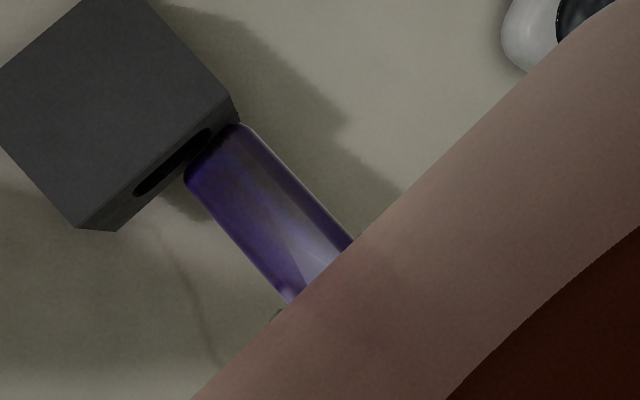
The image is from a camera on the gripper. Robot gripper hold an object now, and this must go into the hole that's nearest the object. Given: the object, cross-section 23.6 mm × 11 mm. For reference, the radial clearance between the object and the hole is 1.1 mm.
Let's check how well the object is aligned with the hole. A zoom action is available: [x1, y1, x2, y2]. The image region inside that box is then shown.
[50, 50, 330, 330]
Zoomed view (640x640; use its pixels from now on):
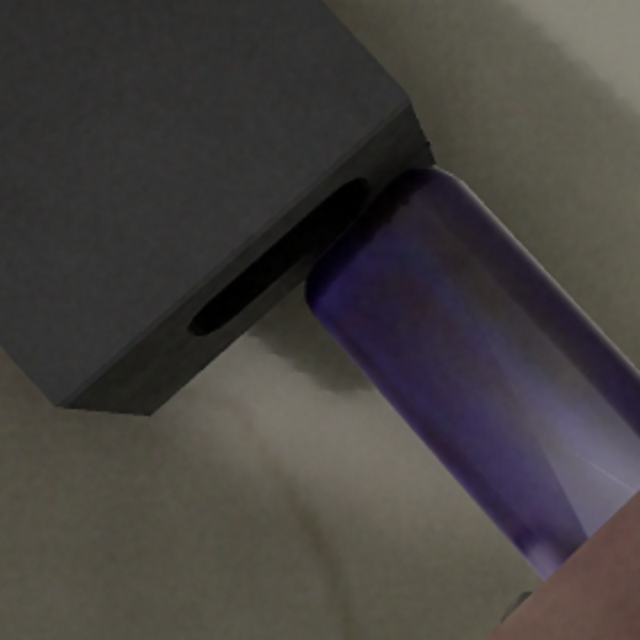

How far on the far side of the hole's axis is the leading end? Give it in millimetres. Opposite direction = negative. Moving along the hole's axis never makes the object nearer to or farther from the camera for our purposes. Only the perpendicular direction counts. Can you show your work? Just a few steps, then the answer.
Leading end at x=363, y=221, hole at x=281, y=257
Gap along the axis ≈ 0.8 mm
Pushed straight in, it lands at x=359, y=216
Its miss has a component of 20.5 px away from the camera
Scale that way ≈ 2.04 px/mm
Offset = 20.5 / 2.04 = 10.0 mm
=> +10.0

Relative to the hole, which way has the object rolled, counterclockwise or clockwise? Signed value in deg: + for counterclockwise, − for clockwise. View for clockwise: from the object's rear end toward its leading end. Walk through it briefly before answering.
Across its leading end, its midline runs from x=307, y=281 to x=421, y=160
Matched to the hole, that would run from x=299, y=277 to x=427, y=165
So it's rolled about 14° counterclockwise
=> +14

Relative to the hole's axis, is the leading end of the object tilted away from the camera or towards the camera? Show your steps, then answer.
If it were straight, the object would be seen about 77° from end-on
It's seen about 67° from end-on
Its rear end leans 77 - 67 = 10° towards the camera, so its leading end points away from the camera
=> away

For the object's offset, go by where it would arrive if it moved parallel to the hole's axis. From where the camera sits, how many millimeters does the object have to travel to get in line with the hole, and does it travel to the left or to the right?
9.8 mm, to the left

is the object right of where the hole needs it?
yes

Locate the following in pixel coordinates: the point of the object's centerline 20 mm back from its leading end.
x=471, y=341

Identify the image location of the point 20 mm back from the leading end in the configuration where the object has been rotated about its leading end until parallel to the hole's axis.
x=476, y=344

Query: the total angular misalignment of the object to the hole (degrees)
11
